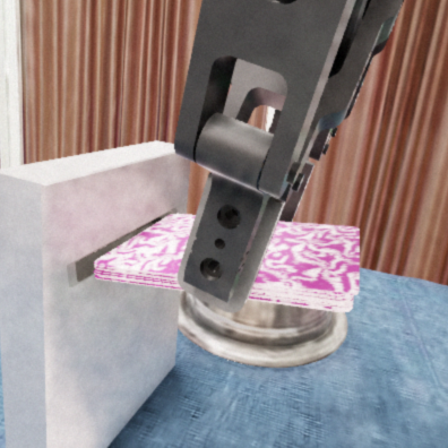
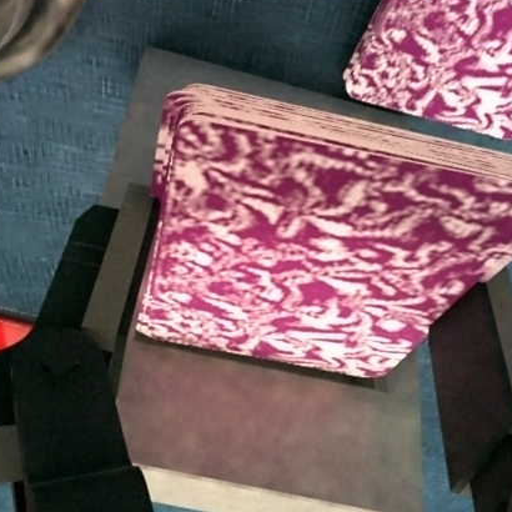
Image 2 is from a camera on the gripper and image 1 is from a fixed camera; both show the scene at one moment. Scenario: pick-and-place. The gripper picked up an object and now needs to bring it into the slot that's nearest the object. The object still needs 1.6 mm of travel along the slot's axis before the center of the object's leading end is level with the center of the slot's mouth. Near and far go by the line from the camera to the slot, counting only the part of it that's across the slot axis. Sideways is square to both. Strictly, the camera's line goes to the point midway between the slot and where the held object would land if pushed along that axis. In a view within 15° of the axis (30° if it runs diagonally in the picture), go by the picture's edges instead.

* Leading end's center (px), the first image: (136, 239)
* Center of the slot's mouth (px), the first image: (134, 239)
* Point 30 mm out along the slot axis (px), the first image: (197, 257)
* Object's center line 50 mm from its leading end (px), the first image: (250, 251)
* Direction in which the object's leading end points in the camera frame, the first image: [-0.96, -0.04, 0.29]
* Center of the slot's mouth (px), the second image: (251, 347)
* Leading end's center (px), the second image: (254, 346)
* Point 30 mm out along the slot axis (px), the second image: (288, 284)
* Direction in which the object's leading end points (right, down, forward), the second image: [-0.18, 0.47, 0.86]
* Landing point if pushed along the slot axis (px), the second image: (252, 349)
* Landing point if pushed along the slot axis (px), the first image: (133, 238)

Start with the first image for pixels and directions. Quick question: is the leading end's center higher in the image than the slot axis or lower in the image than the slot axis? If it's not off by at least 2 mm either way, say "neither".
neither
